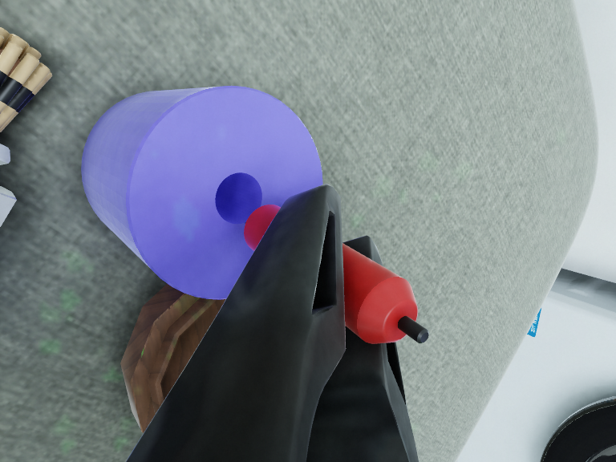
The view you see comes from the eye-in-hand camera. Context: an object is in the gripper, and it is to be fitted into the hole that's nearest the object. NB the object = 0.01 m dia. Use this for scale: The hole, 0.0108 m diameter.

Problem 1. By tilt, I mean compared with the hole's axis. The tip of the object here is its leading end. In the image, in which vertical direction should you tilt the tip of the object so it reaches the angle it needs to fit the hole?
Down

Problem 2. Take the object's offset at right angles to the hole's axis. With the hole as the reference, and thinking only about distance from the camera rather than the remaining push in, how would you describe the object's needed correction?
Closer to the camera

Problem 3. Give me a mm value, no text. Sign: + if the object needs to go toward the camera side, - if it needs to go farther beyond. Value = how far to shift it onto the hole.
3.3

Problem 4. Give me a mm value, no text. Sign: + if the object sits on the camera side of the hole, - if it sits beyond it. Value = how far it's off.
-3.3

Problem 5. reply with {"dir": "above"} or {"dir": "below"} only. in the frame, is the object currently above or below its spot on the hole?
{"dir": "below"}

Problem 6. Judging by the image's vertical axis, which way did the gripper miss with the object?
Down
